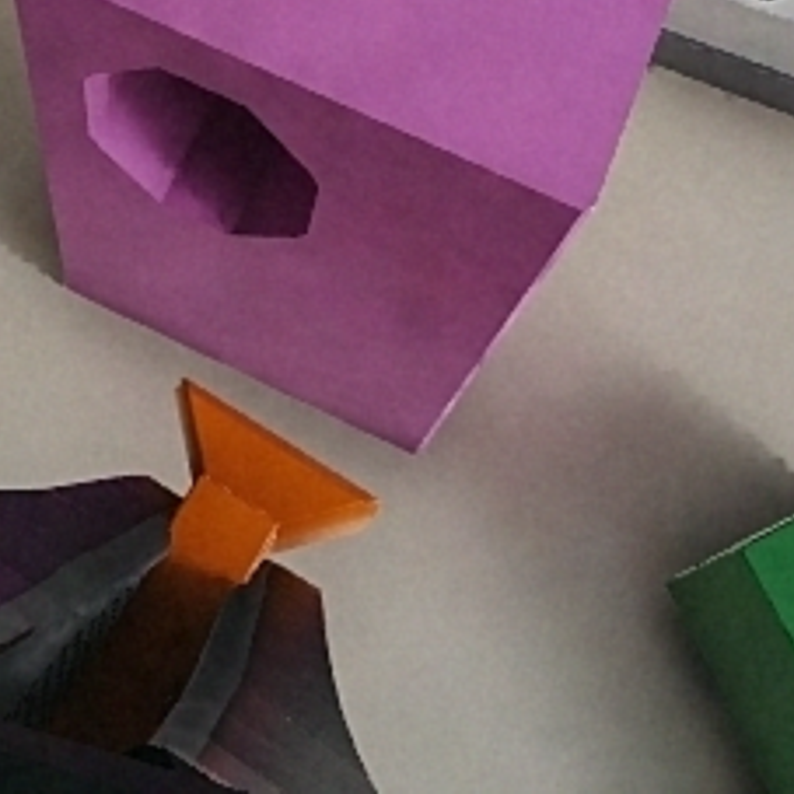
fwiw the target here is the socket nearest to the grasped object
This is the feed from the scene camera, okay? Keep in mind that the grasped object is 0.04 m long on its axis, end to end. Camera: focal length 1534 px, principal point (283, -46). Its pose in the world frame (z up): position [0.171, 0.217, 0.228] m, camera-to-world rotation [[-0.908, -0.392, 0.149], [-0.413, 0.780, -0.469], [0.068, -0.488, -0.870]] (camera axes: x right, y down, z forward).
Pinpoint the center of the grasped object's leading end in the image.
(279, 447)
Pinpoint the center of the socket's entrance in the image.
(198, 159)
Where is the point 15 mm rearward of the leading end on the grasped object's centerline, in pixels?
(182, 613)
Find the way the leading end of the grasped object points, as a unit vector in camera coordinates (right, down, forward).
[0.52, -0.76, 0.39]
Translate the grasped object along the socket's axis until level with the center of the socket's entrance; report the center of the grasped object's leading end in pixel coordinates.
(370, 242)
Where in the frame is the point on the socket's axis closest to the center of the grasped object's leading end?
(95, 356)
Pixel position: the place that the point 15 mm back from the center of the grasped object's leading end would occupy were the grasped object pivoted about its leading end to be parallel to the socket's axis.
(200, 623)
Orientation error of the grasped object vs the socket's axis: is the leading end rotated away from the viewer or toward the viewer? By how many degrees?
4.5° toward
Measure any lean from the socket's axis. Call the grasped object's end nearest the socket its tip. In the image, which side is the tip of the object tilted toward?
Right
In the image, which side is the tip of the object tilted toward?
Right
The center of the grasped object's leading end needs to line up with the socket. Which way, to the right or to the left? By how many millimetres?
17 mm left
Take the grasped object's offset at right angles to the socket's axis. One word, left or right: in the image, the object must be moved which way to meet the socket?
left
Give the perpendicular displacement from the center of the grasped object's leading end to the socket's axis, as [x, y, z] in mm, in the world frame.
[17.2, 0.0, 1.0]
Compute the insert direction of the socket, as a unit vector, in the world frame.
[0.00, -1.00, 0.00]
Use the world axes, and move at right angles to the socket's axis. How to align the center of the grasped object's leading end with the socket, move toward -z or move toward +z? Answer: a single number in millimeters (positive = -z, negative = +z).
-1
